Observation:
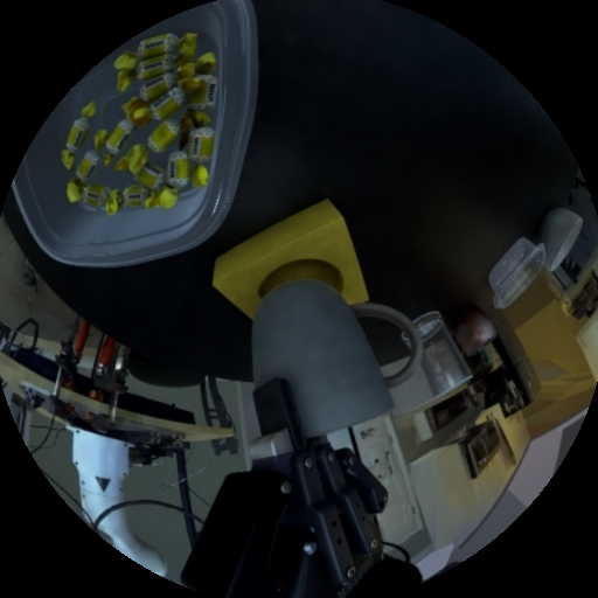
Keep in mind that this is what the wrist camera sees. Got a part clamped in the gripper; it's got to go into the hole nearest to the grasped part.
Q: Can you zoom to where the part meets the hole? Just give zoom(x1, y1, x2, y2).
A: zoom(90, 180, 400, 490)
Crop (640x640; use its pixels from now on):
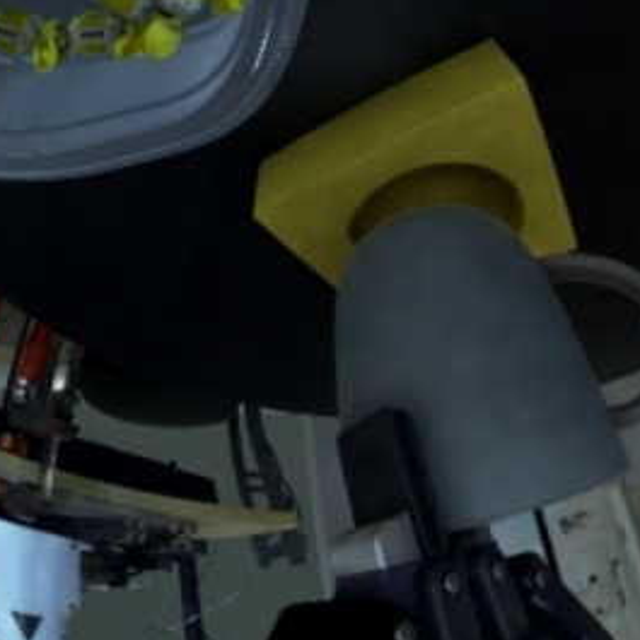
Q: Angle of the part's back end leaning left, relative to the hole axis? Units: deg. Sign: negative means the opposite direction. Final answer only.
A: -1
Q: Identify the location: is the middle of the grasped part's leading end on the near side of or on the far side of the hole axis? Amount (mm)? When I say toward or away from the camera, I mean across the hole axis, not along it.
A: near side, 1.7 mm
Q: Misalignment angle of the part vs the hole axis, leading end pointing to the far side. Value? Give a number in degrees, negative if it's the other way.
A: -3
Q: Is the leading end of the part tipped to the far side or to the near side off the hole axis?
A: near side
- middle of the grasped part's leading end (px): [428, 257]
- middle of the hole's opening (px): [438, 235]
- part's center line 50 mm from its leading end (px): [458, 366]
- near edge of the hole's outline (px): [421, 166]
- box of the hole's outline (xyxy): [347, 162, 524, 289]
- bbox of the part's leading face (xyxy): [350, 201, 502, 300]
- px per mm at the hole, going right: 2.3
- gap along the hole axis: 11.7 mm
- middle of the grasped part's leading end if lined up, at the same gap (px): [444, 255]
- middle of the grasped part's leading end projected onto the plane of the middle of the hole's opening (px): [422, 237]
